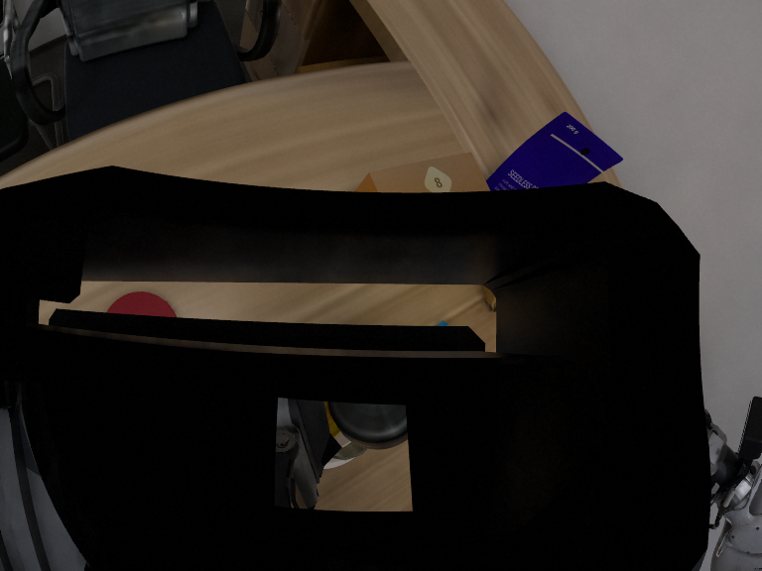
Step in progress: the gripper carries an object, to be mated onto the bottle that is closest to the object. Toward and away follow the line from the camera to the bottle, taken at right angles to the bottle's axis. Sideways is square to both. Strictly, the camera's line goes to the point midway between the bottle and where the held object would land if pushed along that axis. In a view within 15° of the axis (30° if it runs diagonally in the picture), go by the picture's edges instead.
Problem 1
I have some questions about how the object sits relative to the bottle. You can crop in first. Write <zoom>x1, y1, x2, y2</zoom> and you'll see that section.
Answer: <zoom>260, 300, 440, 480</zoom>
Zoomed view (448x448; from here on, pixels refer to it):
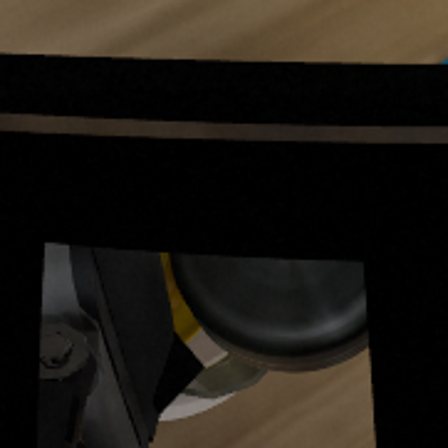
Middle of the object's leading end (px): (295, 262)
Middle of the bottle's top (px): (210, 312)
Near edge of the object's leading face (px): (186, 235)
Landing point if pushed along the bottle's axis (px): (263, 253)
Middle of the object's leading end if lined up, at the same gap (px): (238, 326)

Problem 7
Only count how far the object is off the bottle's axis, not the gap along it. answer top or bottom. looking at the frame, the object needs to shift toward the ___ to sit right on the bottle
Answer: bottom

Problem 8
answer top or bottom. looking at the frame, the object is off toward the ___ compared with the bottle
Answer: top

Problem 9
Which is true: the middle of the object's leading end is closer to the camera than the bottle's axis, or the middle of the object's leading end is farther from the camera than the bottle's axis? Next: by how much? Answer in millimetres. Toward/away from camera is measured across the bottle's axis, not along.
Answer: Farther, 5.7 mm

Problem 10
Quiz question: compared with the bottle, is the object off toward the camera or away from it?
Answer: Away from it

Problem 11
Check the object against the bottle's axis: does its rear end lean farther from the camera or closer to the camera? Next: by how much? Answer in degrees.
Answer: Closer, 31.7 degrees

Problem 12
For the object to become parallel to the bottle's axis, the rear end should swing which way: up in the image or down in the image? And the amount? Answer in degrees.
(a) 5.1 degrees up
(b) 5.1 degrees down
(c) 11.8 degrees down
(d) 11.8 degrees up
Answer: c

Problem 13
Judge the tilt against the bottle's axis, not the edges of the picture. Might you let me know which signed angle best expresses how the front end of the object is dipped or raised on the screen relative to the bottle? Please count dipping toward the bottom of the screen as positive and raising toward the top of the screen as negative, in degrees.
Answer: +11.8°
